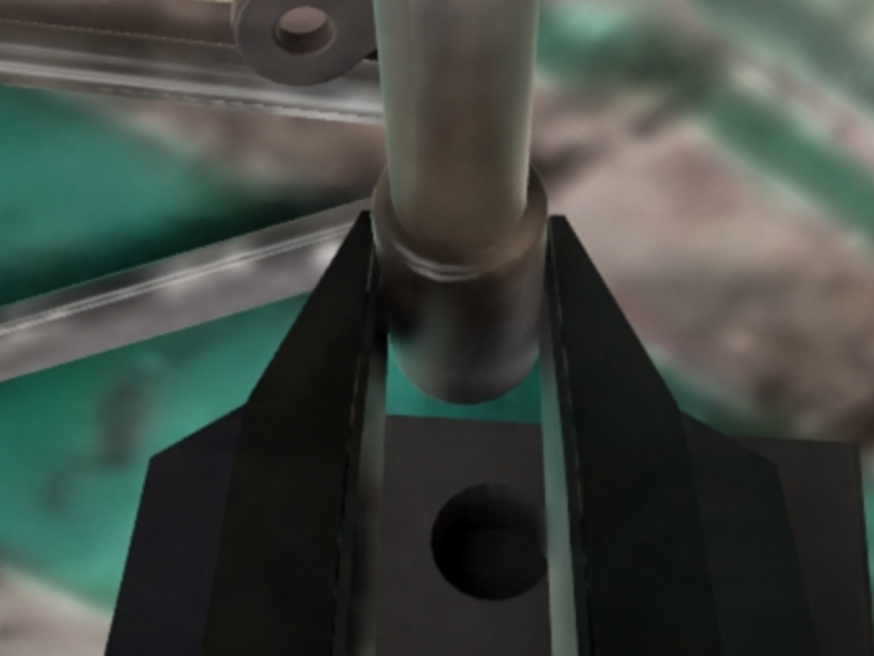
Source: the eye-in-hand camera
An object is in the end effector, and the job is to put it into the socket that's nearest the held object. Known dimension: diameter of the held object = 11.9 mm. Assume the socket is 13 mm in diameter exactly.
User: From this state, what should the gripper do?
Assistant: Swing the object's back end 6° away from the camera, pivoting on its leading end. Shift the object 2 mm right and 2 mm away from the camera. Then push it straight in.
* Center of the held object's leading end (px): [466, 340]
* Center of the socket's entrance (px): [493, 540]
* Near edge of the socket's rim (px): [494, 601]
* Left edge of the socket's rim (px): [430, 541]
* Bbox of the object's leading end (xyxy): [391, 273, 541, 410]
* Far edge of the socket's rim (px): [491, 481]
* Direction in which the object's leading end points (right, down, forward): [0.03, 0.50, 0.86]
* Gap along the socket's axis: 46 mm
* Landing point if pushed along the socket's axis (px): [474, 562]
